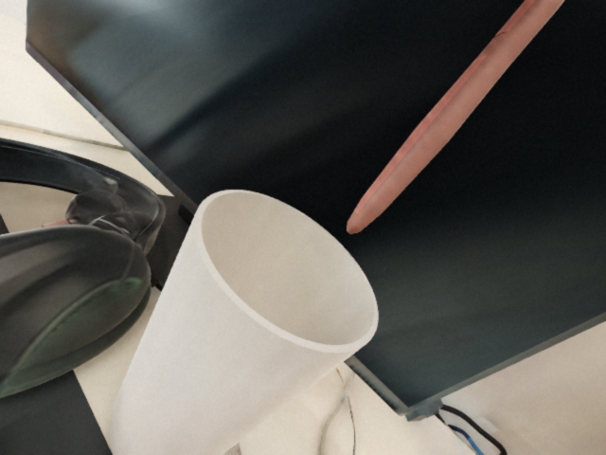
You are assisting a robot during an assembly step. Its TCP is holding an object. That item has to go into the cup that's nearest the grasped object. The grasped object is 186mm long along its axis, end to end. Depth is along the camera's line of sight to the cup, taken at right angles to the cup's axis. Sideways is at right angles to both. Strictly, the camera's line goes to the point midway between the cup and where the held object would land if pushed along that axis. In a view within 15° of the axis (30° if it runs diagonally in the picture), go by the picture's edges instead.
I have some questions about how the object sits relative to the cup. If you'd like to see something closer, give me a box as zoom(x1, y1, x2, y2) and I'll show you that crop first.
zoom(90, 110, 430, 450)
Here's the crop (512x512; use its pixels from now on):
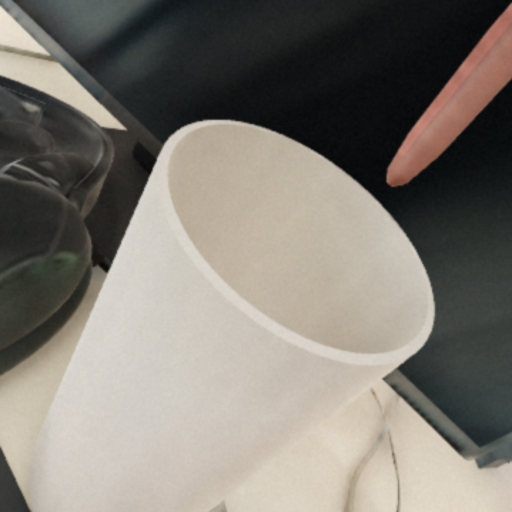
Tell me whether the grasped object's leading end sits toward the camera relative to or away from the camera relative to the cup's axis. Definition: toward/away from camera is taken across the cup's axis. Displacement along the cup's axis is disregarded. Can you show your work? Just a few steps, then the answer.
Lower end at (389, 184), cup at (312, 210)
Gap along the axis ≈ 12.9 mm
Pushed straight in, it lands at (361, 217)
Its miss has a component of 25.1 px away from the camera
Scale that way ≈ 1.62 px/mm
Offset = 25.1 / 1.62 = 15.5 mm
So: Away
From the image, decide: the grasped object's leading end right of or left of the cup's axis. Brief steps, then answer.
Lower end at (389, 184), cup at (312, 210)
Gap along the axis ≈ 12.9 mm
Pushed straight in, it lands at (361, 217)
Its miss has a component of 42.5 px right
Scale that way ≈ 3.76 px/mm
Offset = 42.5 / 3.76 = 11.3 mm
So: Right
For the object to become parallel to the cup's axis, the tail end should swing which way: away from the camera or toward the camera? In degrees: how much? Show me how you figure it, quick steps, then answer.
If it were straight, the object would be seen about 74° from end-on
It's seen about 83° from end-on
Its tail end leans 83 - 74 = 9° away from the camera, so its lower end points toward the camera
So: Toward, 9 degrees
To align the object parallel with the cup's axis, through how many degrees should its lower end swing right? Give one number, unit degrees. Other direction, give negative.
1
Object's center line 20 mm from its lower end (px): (439, 125)
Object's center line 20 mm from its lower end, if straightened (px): (439, 124)
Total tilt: 9 degrees
